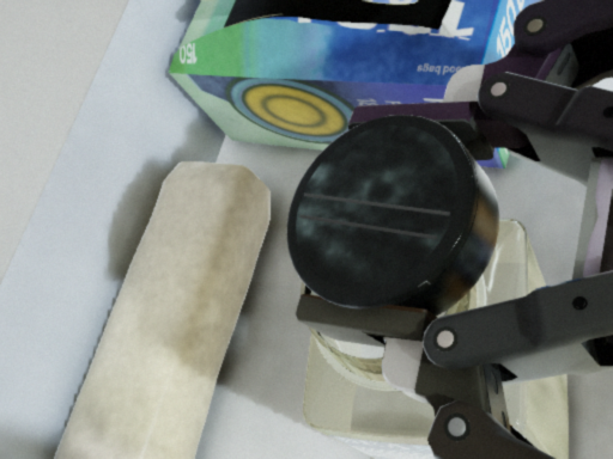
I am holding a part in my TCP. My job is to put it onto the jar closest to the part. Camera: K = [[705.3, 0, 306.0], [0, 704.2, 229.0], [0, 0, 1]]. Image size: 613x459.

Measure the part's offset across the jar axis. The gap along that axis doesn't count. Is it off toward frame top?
Yes

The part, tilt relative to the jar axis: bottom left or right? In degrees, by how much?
right, 9°

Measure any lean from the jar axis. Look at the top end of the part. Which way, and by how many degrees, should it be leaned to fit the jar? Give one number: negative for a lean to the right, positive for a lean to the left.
-9°

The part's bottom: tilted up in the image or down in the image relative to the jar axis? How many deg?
0°

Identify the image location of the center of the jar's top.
[376, 280]

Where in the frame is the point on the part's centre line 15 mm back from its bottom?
[379, 211]

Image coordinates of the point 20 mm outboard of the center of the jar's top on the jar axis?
[352, 253]

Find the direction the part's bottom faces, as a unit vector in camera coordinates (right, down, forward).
[0.54, 0.39, 0.75]

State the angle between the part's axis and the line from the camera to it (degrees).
35°

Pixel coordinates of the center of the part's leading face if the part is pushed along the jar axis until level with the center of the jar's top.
[412, 245]

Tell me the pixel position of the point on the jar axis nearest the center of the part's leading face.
[367, 269]
